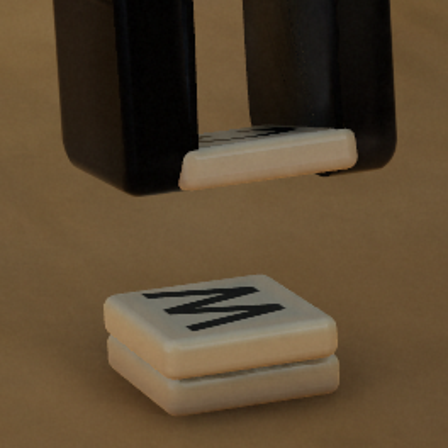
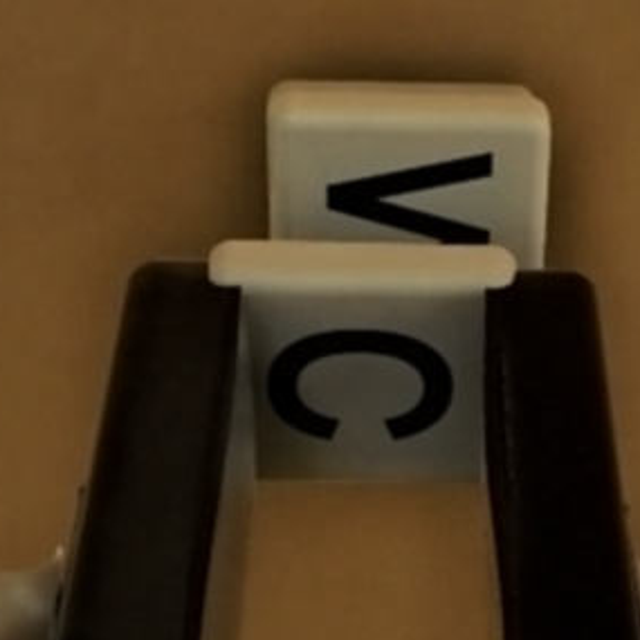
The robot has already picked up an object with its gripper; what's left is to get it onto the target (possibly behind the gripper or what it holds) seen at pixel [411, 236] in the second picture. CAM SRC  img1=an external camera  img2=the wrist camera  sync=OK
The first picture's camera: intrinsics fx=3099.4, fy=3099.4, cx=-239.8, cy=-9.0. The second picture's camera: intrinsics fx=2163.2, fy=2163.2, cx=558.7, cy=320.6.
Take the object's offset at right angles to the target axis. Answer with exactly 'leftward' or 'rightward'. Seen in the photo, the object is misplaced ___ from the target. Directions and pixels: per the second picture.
leftward
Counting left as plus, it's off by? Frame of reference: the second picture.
3.1 mm
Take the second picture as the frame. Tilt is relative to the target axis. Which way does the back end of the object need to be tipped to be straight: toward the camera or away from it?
The back end needs to be tipped toward the camera.
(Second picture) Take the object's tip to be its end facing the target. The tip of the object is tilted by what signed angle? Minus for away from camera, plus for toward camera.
+10.7°
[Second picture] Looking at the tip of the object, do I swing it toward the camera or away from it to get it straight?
Away
